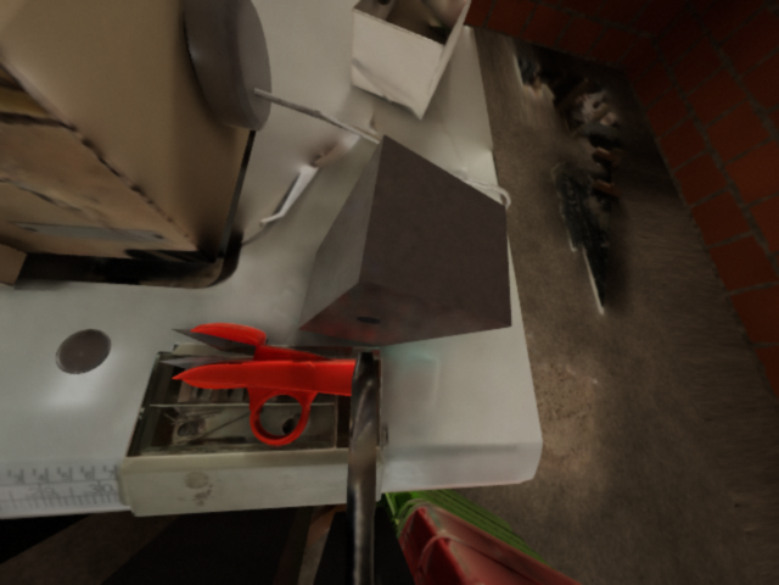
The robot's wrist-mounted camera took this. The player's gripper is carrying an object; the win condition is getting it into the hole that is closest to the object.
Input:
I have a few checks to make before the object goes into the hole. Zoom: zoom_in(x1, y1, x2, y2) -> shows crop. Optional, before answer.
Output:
zoom_in(260, 290, 420, 450)
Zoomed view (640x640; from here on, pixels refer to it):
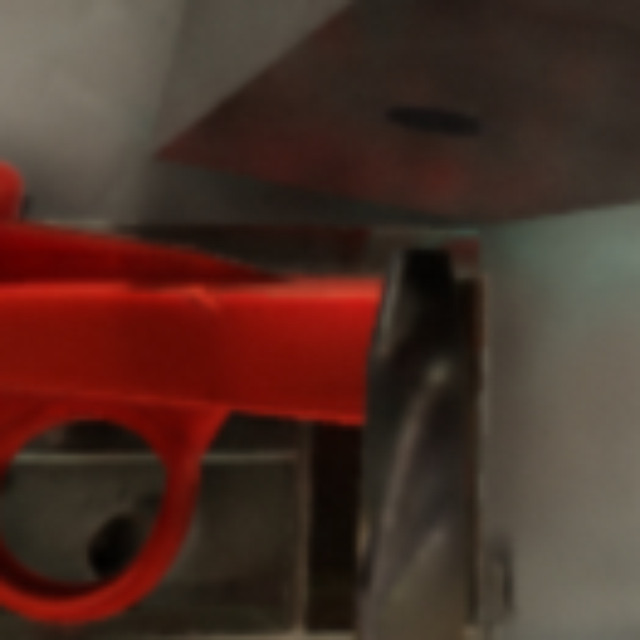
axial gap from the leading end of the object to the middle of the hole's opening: 13 mm
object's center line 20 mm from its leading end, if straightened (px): (387, 467)
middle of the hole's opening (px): (436, 122)
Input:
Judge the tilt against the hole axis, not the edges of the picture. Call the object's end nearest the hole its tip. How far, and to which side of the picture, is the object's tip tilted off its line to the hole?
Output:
7° to the left
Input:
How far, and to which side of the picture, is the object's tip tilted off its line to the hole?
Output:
7° to the left
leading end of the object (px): (420, 252)
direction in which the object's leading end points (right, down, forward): [-0.01, -0.94, 0.34]
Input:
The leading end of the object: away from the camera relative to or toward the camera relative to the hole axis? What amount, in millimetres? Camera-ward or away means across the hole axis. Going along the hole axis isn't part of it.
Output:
Unclear from this view: somewhere between 7 mm toward and 3 mm away. A closer look or another angle would help.
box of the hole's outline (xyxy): [384, 107, 489, 135]
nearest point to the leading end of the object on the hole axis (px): (417, 250)
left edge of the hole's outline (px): (383, 114)
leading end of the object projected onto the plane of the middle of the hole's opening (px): (439, 125)
